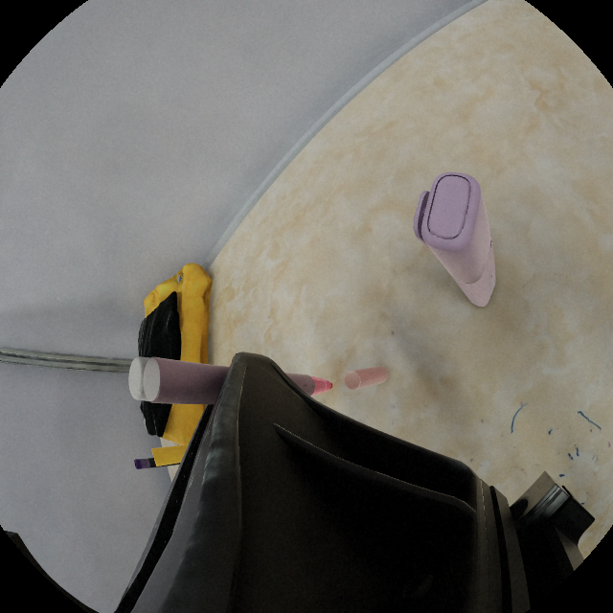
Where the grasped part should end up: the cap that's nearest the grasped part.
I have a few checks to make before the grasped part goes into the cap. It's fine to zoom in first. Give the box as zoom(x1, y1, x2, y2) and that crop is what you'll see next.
zoom(270, 330, 380, 440)
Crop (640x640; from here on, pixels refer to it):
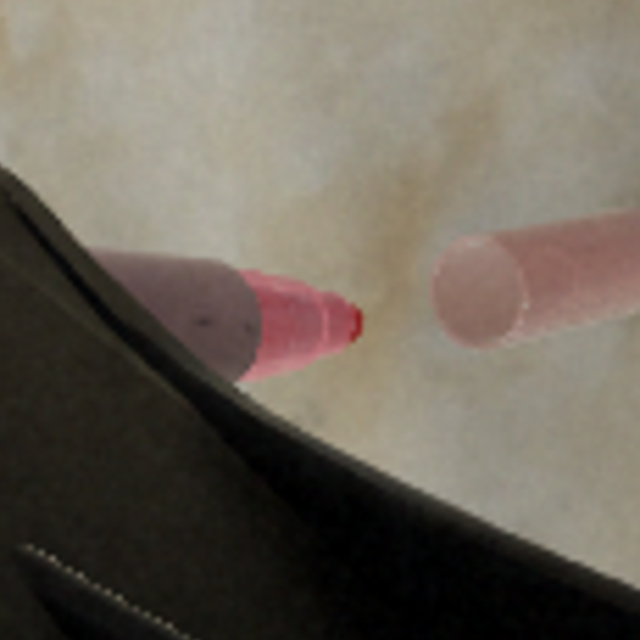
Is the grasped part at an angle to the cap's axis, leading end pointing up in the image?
No
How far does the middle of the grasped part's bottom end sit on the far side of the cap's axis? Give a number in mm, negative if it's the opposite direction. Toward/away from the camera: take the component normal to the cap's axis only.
-0.6
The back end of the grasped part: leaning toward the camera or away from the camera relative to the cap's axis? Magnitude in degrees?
11° toward
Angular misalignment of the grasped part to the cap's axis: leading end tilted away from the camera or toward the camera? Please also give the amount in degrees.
11° away
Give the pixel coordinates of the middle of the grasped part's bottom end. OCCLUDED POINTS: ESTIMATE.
(354, 322)
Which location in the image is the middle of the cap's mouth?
(476, 293)
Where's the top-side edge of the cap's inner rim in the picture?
(467, 243)
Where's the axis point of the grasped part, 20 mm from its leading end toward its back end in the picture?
(244, 326)
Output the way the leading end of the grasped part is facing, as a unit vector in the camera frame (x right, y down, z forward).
[0.54, 0.24, 0.81]
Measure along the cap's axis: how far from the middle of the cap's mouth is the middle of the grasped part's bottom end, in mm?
23.0 mm
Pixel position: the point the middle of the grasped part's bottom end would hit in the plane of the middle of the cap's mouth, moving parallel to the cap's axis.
(482, 296)
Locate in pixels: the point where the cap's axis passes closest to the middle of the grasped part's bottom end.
(347, 318)
